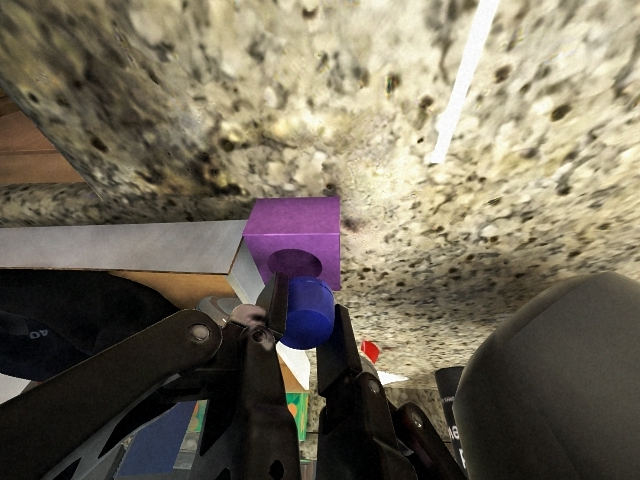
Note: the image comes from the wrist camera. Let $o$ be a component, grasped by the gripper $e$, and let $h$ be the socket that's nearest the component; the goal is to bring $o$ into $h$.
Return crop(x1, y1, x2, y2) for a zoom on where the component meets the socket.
crop(240, 250, 390, 400)
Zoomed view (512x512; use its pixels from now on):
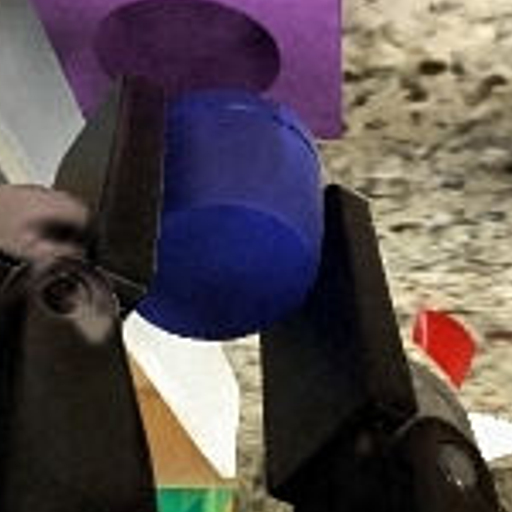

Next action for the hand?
Tilt the component's back end 3° to the left and 21° further from the camera, pivoting on its leading end. Move the component 7.8 mm to the left and 0.9 mm nearer to the camera. Then guide it straight in.

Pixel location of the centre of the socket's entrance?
(187, 57)

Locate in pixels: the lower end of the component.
(219, 167)

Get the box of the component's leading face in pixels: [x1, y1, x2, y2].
[117, 84, 319, 241]

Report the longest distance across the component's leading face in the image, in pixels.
203

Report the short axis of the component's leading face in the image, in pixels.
156

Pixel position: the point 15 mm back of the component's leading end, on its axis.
(218, 239)

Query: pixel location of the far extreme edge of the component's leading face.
(209, 242)

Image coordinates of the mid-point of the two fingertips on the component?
(215, 181)

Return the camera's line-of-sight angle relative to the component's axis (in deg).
40

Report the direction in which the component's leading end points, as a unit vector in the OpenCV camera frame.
[-0.06, -0.43, 0.90]

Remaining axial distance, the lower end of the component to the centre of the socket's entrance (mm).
19.6 mm

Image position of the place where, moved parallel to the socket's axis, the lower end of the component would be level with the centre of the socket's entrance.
(230, 66)
